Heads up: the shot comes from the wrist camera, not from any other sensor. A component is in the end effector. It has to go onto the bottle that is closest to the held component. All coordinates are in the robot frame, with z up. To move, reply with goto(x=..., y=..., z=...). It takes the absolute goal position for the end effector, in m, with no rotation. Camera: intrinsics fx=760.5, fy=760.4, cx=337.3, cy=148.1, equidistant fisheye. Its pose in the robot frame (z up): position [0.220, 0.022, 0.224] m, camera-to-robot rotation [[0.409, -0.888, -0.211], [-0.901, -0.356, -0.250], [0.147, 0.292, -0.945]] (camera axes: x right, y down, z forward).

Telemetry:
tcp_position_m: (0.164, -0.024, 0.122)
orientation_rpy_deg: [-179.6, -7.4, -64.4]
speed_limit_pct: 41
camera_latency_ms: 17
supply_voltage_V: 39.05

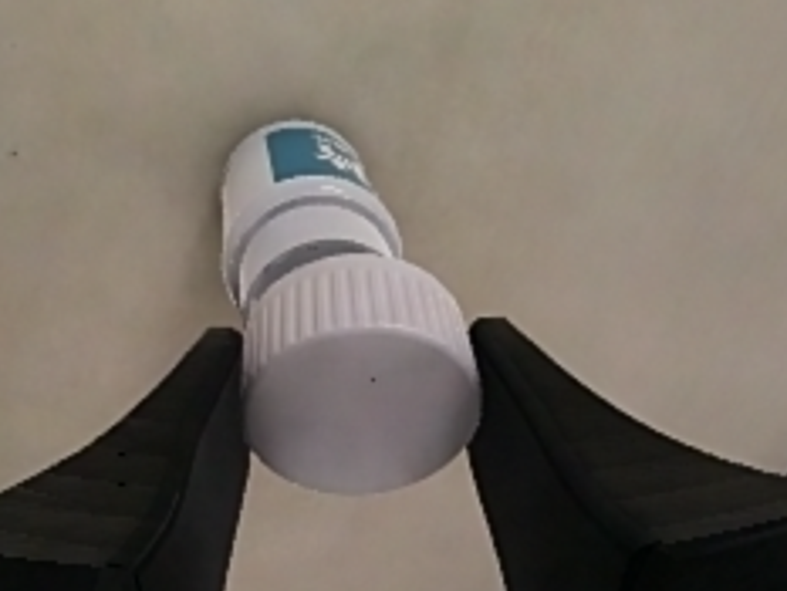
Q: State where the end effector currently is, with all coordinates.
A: (0.164, -0.024, 0.122)
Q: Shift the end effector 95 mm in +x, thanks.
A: goto(x=0.259, y=-0.024, z=0.122)
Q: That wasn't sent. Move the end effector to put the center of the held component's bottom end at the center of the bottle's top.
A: goto(x=0.160, y=-0.023, z=0.107)
